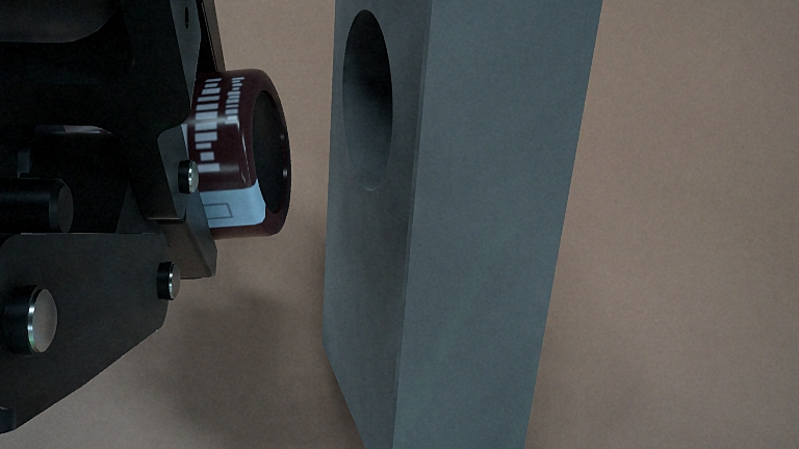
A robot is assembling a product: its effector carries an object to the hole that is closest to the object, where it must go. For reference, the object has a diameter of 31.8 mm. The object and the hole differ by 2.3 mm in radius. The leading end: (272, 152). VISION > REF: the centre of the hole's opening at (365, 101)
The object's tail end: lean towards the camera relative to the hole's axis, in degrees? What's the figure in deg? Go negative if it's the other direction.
-25
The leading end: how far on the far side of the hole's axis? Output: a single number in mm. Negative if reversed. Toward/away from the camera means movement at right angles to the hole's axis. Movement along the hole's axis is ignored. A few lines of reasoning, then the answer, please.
Leading end at (272, 152), hole at (365, 101)
Gap along the axis ≈ 20.7 mm
Pushed straight in, it lands at (376, 147)
Its miss has a component of 9.7 px nearer to the camera
Scale that way ≈ 1.41 px/mm
Offset = 9.7 / 1.41 = 6.9 mm
Answer: -6.9
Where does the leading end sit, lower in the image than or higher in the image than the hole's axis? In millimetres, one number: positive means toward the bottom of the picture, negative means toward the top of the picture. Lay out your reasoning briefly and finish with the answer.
Leading end at (272, 152), hole at (365, 101)
Gap along the axis ≈ 20.7 mm
Pushed straight in, it lands at (376, 147)
Its miss has a component of 46.3 px toward the bottom of the picture
Scale that way ≈ 5.02 px/mm
Offset = 46.3 / 5.02 = 9.2 mm
Answer: 9.2
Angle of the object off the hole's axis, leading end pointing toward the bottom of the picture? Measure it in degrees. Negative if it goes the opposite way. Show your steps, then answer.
Leading end at (272, 152)
10 mm back along its center line: (221, 156)
If it were straight, that would be at (218, 154)
The difference has a component of 2.5 px toward the bottom of the picture
At about 5.33 px/mm, that's 2.5 / 5.33 = 0.5 mm
Its tail end leans asin(0.5 / 10) = 3° that way, so its leading end points toward the top of the picture
Answer: -3
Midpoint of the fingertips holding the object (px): (166, 180)
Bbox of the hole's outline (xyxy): [342, 9, 392, 190]
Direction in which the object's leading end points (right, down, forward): [0.99, -0.07, -0.12]
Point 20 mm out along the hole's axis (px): (267, 104)
